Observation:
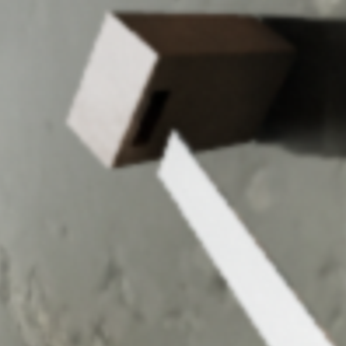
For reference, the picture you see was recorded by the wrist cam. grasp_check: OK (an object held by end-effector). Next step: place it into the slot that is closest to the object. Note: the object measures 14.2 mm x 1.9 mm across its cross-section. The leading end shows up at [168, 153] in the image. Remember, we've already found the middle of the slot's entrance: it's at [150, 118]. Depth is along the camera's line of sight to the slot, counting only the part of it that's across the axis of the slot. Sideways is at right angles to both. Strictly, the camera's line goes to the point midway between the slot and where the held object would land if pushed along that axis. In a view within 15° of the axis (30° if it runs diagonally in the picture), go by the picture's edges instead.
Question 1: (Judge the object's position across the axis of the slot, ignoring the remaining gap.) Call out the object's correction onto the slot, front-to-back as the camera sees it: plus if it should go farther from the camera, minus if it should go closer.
-5.7 mm

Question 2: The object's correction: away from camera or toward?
Toward the camera.

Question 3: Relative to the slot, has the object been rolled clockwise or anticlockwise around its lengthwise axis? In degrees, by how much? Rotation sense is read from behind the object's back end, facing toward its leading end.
Can't tell exactly from this view: probably between 4° clockwise and 26° anticlockwise. I'd look again from closer, or from another side.

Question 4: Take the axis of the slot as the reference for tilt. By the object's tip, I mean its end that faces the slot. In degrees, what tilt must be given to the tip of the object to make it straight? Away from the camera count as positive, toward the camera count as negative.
-24°

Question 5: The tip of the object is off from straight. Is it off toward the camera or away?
away

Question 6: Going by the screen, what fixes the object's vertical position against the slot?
Bring it higher

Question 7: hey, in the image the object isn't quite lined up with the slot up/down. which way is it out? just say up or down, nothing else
down
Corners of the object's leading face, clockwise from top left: [172, 130], [179, 131], [163, 174], [157, 174]
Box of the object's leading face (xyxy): [157, 130, 179, 174]
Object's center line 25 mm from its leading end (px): [201, 202]
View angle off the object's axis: 37°
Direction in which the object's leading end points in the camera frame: [-0.38, -0.47, 0.80]
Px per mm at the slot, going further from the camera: 2.0
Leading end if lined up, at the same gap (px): [169, 136]
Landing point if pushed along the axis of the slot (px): [149, 134]
